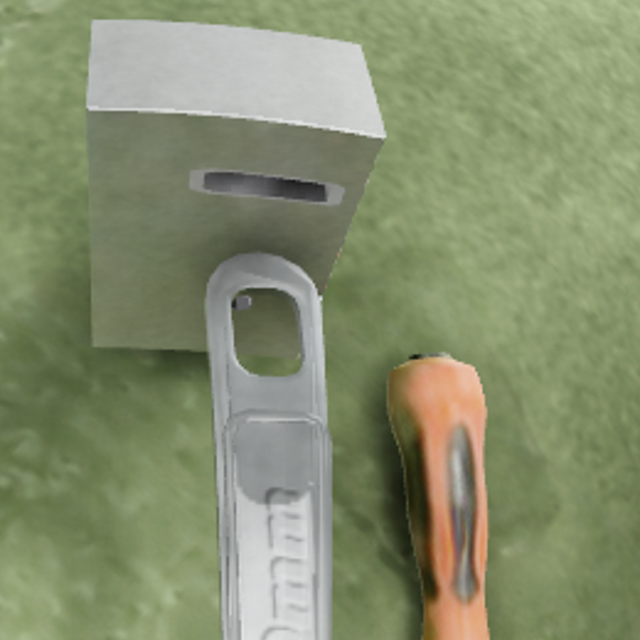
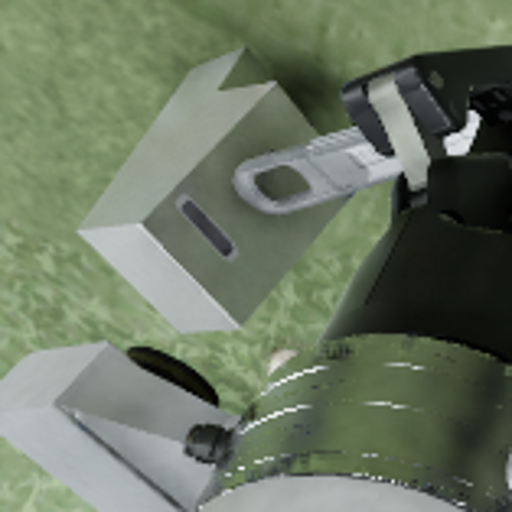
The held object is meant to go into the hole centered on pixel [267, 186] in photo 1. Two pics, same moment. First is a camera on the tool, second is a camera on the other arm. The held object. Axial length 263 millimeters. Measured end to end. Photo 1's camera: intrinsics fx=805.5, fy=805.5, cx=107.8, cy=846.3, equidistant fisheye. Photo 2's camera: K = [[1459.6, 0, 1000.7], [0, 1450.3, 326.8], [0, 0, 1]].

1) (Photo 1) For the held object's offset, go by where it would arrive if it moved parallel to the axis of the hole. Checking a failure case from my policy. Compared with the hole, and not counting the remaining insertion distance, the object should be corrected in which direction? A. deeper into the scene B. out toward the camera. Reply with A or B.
B

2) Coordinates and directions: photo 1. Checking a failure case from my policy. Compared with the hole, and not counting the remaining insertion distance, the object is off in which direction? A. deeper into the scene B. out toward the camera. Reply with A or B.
A

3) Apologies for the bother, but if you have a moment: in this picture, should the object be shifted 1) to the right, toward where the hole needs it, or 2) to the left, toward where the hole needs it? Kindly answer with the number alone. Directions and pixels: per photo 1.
1

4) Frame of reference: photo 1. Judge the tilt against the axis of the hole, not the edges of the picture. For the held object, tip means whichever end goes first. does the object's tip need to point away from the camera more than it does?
yes

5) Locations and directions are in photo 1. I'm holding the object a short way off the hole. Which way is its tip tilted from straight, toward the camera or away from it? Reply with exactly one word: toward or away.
toward
